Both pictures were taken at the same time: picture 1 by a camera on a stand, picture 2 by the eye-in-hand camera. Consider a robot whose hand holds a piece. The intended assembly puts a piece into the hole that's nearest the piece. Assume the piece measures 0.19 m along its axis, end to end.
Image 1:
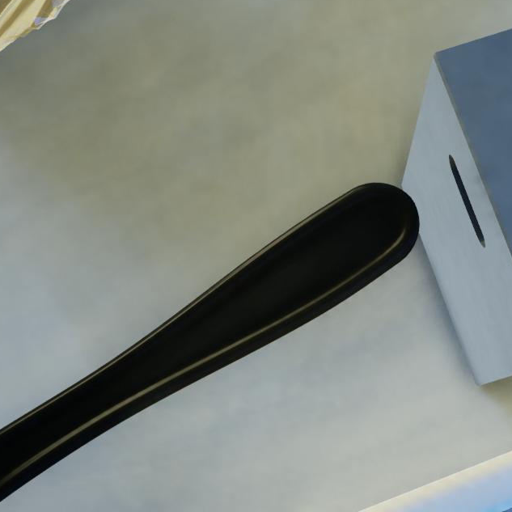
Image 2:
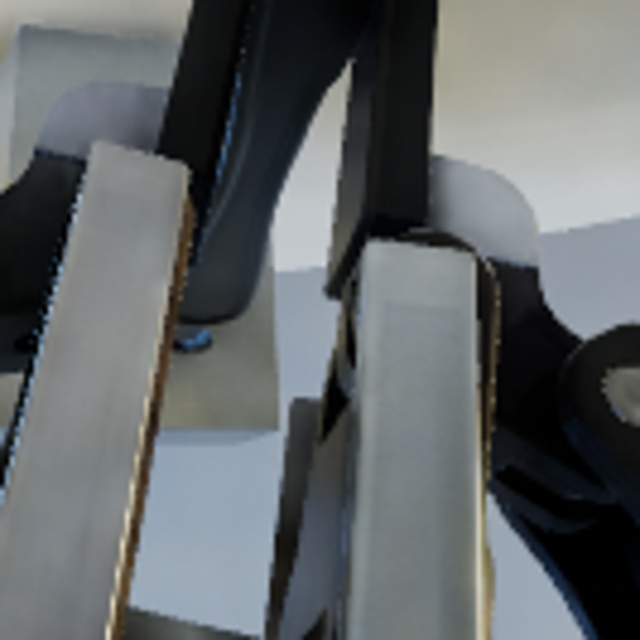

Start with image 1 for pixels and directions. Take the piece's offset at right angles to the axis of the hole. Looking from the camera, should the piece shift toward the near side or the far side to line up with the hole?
Near side
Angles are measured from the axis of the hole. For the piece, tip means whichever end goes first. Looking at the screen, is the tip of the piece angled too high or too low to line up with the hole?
Too high
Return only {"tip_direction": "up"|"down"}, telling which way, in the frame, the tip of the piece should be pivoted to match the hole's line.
{"tip_direction": "down"}
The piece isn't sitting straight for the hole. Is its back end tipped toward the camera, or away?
Away
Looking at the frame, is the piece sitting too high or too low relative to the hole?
Too high
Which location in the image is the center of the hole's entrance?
(466,201)
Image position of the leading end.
(412,200)
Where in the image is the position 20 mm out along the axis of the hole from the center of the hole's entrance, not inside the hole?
(379,230)
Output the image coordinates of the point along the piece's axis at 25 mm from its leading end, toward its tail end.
(316,263)
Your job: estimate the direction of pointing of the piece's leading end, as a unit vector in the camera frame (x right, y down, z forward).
[0.83, -0.55, 0.06]
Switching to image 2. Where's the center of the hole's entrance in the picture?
(166,337)
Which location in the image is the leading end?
(201,320)
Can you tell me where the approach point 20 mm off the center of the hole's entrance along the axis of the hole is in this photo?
(196,318)
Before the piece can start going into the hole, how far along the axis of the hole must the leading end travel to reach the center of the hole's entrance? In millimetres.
10.8 mm
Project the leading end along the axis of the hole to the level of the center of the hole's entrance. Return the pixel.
(185,330)
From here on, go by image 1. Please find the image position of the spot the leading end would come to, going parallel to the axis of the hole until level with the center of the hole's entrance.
(458,185)
